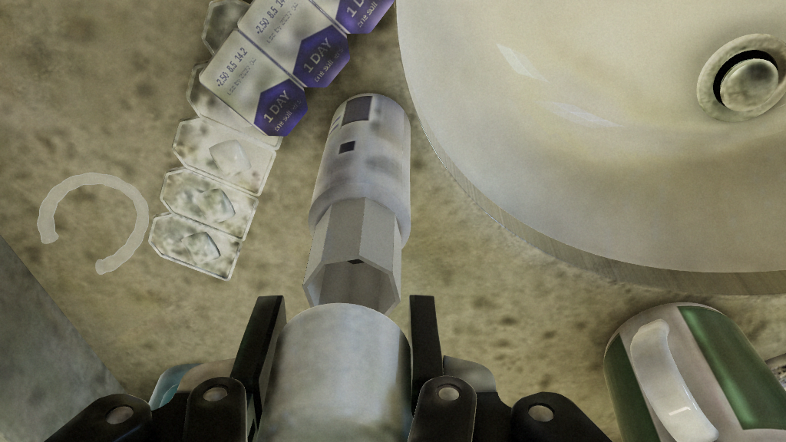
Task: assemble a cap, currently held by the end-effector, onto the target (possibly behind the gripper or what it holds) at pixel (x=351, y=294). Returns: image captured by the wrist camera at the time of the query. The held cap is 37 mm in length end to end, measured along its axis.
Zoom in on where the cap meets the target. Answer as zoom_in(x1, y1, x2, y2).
zoom_in(160, 122, 480, 442)
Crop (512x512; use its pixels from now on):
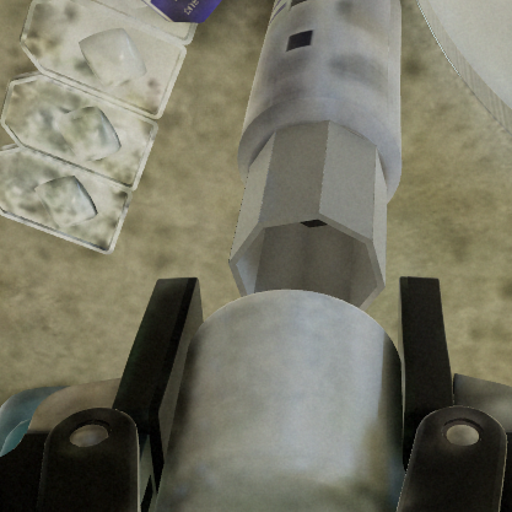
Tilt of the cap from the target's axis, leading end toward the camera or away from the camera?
Away
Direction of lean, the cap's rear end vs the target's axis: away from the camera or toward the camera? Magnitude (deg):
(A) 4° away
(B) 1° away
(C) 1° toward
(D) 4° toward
D
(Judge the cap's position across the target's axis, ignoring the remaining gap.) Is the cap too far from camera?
No
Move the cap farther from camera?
Yes
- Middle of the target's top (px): (306, 275)
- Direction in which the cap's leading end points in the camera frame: [0.01, -0.50, 0.87]
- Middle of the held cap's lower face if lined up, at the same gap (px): (293, 385)
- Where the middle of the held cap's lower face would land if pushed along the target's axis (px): (308, 257)
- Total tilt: 4°
